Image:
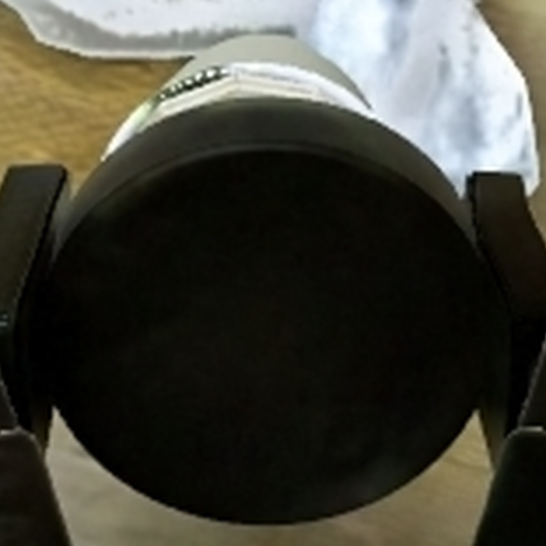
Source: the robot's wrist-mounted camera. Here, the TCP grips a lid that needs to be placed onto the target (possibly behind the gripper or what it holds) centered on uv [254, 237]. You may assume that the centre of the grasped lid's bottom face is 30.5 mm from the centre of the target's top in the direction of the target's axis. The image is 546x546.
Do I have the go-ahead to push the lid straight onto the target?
Not yet. Tilt the lid's back end 17.4° toward the top of the picture, pivoting on its leading end. Shift the lid 2.0 mm to the left. Then guide it straight on.
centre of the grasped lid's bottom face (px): (269, 289)
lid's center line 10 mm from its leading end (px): (270, 334)
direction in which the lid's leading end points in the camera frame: [-0.09, -0.43, 0.90]
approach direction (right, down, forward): [-0.11, -0.14, 0.99]
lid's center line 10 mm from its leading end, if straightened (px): (270, 309)
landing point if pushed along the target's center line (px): (268, 239)
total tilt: 17.4°
